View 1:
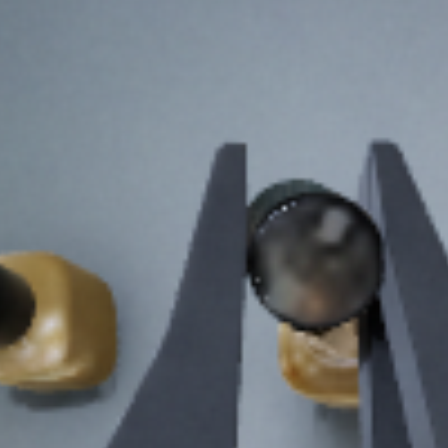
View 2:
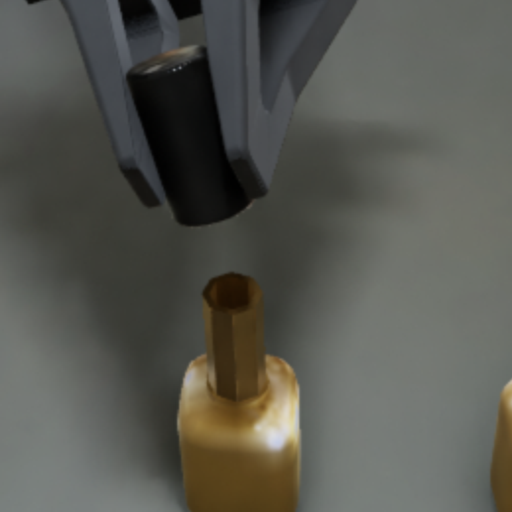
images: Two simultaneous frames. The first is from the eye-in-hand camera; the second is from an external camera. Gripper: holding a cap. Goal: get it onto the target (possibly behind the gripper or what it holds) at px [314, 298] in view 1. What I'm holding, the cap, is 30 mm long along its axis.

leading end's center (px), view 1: x=296, y=236
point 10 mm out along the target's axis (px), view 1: x=303, y=287
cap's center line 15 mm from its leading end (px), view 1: x=306, y=248
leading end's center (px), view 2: x=215, y=209
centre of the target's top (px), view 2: x=232, y=293
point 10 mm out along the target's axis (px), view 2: x=230, y=255
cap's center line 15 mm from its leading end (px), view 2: x=190, y=134
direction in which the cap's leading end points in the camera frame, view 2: [0.33, 0.92, 0.23]
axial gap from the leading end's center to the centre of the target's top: 25 mm
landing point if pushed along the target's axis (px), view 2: x=221, y=308
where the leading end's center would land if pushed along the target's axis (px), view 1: x=327, y=272
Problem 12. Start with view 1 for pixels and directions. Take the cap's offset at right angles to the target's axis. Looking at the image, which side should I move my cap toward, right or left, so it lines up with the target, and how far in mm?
Left, 2 mm
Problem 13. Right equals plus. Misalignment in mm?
2 mm
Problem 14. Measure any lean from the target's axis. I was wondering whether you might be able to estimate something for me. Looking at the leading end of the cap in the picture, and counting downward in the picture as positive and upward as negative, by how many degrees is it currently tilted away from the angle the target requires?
-19°
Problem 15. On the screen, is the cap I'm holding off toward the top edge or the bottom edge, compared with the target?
top
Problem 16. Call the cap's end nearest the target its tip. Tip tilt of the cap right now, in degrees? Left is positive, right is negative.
+15°
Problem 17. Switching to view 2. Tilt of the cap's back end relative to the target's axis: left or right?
left
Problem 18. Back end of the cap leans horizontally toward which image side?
Left
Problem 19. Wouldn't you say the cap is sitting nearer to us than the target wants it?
Yes
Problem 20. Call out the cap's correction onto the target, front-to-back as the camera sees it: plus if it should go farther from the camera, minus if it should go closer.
+4 mm
